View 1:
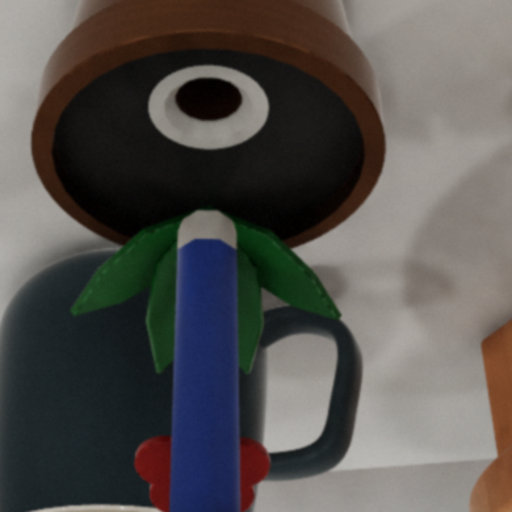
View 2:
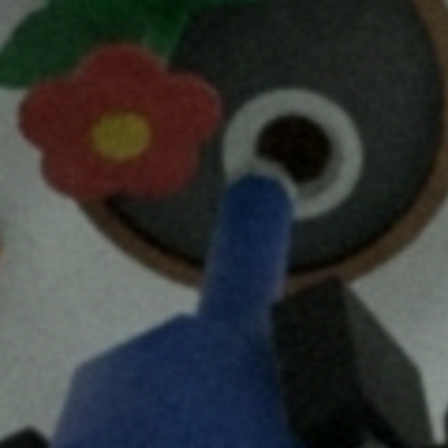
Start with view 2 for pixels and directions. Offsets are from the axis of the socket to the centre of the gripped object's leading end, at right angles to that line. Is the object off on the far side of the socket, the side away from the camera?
No
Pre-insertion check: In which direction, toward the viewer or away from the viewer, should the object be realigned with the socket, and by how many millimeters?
Away from the viewer, 3 mm
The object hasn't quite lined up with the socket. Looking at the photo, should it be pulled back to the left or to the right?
It should be pulled back to the right.
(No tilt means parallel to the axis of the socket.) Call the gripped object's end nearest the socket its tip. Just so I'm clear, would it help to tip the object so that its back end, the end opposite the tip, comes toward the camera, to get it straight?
Yes
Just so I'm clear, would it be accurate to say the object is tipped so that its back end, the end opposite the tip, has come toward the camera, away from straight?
No
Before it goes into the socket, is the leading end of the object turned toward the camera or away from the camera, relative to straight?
toward
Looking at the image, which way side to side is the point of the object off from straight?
Left
